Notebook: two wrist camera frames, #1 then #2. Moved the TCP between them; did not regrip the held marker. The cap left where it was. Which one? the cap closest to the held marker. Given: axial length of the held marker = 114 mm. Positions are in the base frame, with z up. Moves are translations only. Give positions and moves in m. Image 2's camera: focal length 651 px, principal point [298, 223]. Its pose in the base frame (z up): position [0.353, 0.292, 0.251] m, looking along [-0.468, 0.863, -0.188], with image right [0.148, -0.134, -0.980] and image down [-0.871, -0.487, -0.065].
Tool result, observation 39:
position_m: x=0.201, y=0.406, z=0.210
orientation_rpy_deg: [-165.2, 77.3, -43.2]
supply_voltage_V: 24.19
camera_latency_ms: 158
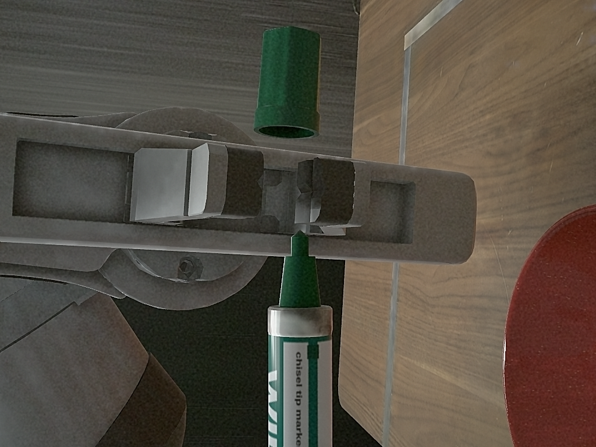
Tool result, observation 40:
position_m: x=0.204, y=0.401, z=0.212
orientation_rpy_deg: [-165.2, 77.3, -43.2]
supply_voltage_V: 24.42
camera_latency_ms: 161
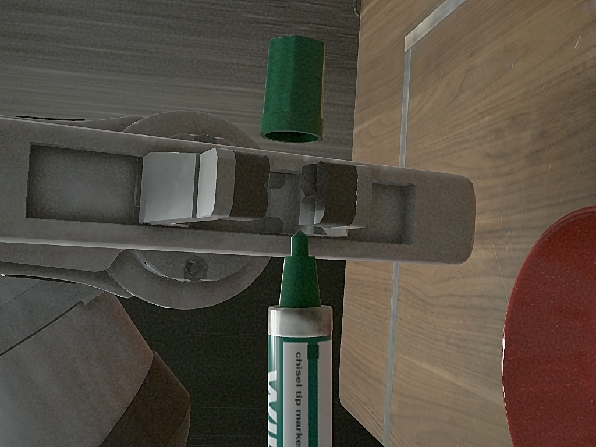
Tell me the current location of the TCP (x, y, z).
x=0.204, y=0.401, z=0.212
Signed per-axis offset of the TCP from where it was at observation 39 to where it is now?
x=0.003, y=-0.005, z=0.002
